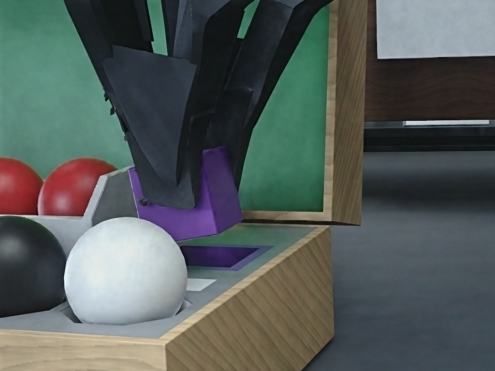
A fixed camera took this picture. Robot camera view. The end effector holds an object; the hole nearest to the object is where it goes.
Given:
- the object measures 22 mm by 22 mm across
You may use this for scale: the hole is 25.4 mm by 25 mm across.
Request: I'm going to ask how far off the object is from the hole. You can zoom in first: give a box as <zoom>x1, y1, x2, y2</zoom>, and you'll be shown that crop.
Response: <zoom>60, 121, 310, 371</zoom>
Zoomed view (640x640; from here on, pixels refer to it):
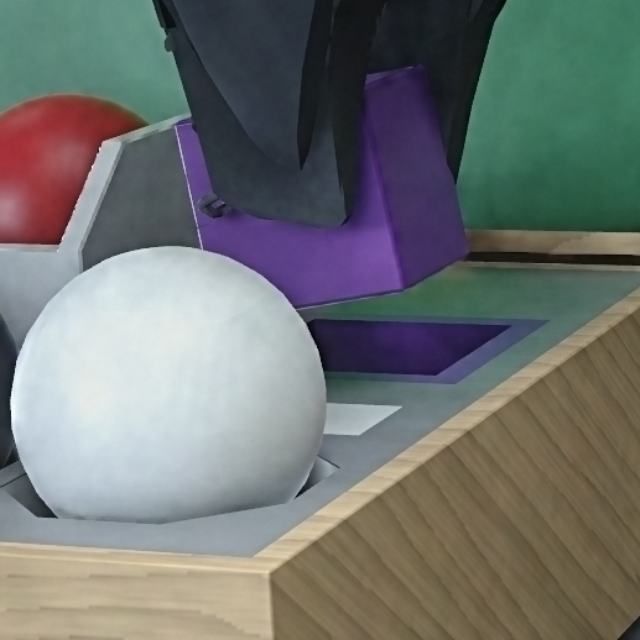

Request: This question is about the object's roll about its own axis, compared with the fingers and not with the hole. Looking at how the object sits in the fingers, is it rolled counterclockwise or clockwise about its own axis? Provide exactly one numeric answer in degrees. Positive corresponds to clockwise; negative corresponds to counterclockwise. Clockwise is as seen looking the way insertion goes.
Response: -7.0

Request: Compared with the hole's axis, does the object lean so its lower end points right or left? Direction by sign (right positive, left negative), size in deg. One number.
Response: 9.0

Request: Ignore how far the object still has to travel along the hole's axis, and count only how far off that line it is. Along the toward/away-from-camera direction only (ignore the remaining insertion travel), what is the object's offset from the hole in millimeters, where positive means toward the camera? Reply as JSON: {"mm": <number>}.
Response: {"mm": 12.3}

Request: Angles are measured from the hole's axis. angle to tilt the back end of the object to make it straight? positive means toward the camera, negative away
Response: +4.7°

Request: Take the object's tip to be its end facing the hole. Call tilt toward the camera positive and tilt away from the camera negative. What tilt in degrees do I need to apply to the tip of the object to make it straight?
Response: -4.7°

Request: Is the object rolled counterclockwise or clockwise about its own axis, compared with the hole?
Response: counterclockwise

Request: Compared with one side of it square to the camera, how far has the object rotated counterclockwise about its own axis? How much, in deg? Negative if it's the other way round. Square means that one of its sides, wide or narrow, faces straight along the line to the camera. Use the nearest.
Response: -22.3

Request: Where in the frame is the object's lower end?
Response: (346, 289)

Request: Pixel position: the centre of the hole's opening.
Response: (372, 346)

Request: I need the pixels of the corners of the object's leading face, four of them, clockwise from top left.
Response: (215, 324), (291, 286), (472, 255), (406, 292)

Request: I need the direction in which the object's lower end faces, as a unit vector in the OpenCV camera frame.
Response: [0.20, 0.98, 0.08]

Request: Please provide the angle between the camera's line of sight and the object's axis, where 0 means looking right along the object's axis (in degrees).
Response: 83.3 deg

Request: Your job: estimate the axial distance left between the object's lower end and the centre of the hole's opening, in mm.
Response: 9.2 mm

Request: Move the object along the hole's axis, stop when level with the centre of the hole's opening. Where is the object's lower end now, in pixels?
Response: (351, 371)
